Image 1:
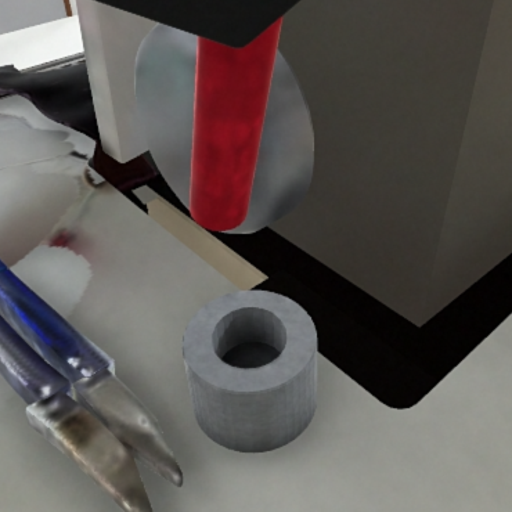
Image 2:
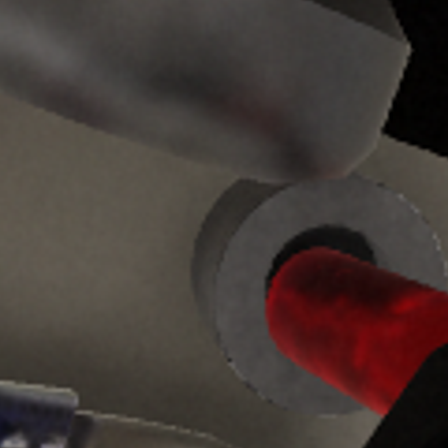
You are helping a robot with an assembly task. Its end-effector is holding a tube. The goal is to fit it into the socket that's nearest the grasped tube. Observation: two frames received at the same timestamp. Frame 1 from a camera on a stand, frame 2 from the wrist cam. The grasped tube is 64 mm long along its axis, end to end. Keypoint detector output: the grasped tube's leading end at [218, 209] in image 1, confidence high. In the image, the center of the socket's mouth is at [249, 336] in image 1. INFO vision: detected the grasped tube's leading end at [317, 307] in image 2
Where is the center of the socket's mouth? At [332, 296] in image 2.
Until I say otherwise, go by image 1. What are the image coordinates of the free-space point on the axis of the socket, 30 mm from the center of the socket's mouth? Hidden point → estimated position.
[239, 231]
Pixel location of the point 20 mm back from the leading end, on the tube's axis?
[226, 130]
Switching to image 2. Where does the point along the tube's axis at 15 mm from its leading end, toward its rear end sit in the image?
[373, 332]
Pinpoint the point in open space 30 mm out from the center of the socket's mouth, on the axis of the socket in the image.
[389, 347]
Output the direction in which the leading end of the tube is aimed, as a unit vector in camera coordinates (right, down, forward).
[-0.41, 0.02, 0.91]
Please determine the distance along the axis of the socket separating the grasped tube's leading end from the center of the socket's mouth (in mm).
30
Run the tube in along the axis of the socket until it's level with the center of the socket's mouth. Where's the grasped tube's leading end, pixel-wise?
[270, 261]
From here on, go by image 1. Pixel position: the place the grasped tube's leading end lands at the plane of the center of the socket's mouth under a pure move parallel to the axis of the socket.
[229, 311]
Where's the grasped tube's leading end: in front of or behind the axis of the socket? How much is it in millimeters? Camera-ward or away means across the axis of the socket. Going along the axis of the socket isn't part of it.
8 mm behind
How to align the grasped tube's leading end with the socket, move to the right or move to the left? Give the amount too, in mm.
4 mm right
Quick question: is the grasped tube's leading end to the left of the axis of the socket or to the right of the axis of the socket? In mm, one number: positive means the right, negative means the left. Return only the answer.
-4
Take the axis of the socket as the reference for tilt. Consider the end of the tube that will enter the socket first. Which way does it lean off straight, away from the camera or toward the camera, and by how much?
Away from the camera, 6°
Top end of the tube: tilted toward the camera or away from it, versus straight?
Toward
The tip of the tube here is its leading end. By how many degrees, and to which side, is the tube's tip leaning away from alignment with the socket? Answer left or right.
9 degrees, left
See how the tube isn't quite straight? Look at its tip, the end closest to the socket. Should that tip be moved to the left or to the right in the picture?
Right
